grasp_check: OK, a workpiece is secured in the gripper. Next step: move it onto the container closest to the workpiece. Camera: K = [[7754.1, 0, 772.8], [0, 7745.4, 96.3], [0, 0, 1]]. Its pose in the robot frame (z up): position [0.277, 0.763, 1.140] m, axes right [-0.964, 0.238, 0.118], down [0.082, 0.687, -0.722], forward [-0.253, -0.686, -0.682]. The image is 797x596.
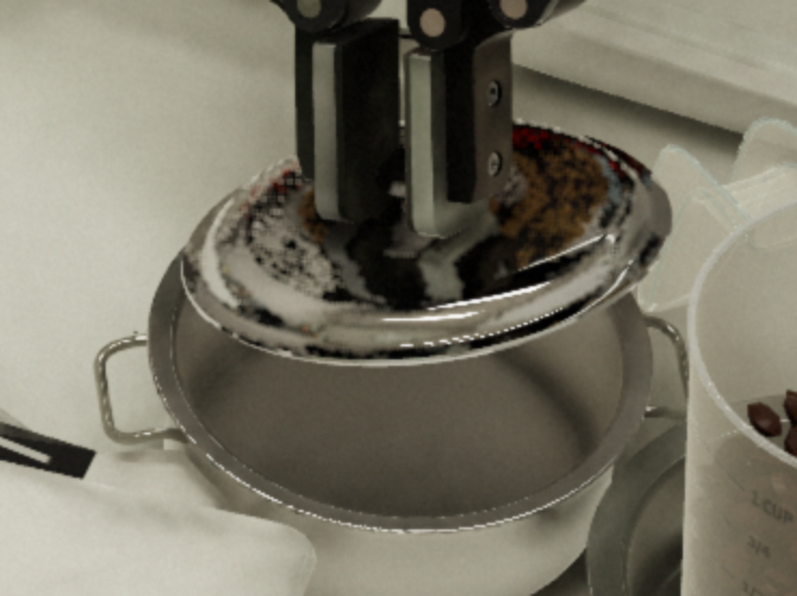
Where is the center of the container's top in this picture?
(401, 347)
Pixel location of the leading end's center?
(427, 244)
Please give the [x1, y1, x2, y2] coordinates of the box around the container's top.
[146, 172, 653, 533]
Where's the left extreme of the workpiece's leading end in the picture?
(183, 264)
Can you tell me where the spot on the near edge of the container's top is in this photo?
(378, 532)
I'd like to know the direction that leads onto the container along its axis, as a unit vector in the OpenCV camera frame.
[-0.12, 0.72, 0.68]
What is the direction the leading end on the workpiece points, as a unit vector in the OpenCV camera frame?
[0.10, 0.88, 0.46]
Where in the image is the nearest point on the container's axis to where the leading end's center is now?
(410, 273)
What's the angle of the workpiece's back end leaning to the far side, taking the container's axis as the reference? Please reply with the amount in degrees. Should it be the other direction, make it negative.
16
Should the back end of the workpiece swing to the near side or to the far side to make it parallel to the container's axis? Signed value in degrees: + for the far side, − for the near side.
-16
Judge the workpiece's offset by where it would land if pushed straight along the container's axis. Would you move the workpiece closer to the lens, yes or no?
Yes
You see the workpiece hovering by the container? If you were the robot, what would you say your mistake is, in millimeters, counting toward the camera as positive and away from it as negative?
-8.7 mm
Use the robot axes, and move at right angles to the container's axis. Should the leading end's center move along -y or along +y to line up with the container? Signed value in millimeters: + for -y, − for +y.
-7.6
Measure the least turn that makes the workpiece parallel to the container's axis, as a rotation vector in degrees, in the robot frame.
[-19, -8, 0]
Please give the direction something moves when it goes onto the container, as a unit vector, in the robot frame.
[0.00, 0.00, -1.00]
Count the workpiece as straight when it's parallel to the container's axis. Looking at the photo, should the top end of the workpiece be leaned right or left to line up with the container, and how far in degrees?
Right, 13°
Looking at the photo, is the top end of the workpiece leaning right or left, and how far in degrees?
Left, 13°
